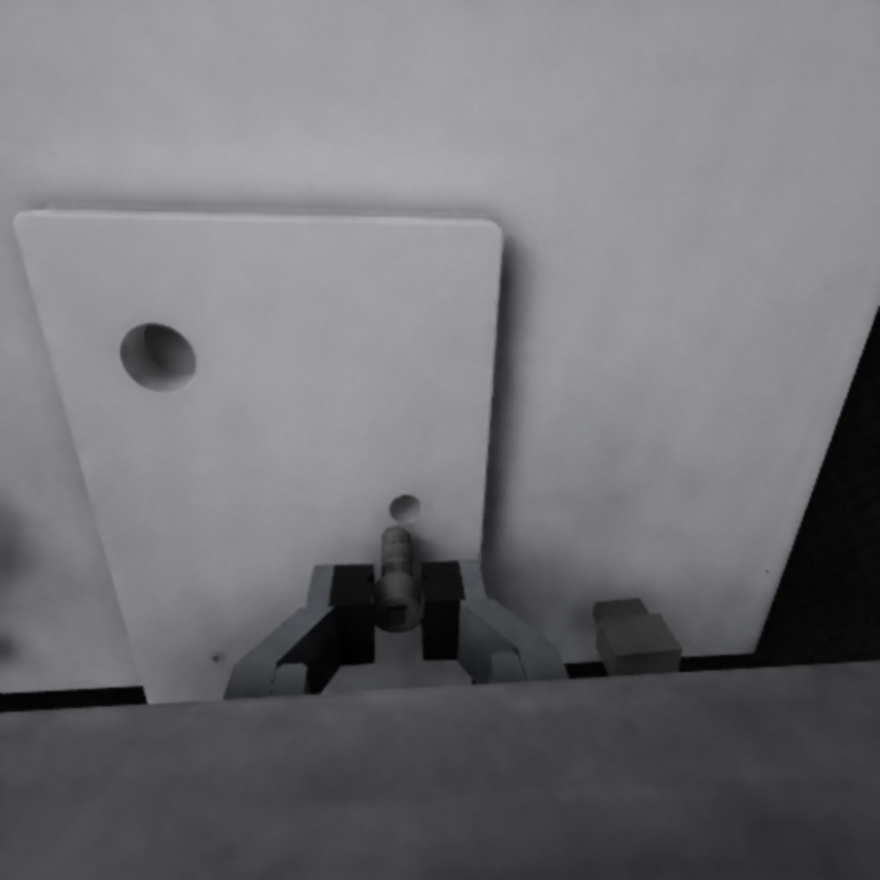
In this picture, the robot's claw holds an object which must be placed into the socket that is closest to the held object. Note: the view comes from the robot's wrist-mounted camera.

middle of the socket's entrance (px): (405, 509)
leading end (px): (396, 536)
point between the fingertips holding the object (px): (396, 580)
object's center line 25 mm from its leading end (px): (397, 604)
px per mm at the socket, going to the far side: 3.0
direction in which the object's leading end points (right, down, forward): [-0.08, -0.52, 0.85]
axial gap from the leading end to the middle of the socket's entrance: 1.8 mm
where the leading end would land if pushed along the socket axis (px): (396, 532)
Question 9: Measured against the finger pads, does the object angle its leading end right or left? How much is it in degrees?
0°
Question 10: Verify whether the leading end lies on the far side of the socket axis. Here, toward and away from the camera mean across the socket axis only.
yes
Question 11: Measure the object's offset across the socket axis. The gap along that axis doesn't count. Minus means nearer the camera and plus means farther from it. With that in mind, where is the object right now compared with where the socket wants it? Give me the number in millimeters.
+7.6 mm
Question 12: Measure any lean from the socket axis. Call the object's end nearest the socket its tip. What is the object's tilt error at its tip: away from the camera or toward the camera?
The tip is off by 6° toward the camera.
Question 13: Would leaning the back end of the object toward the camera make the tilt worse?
No
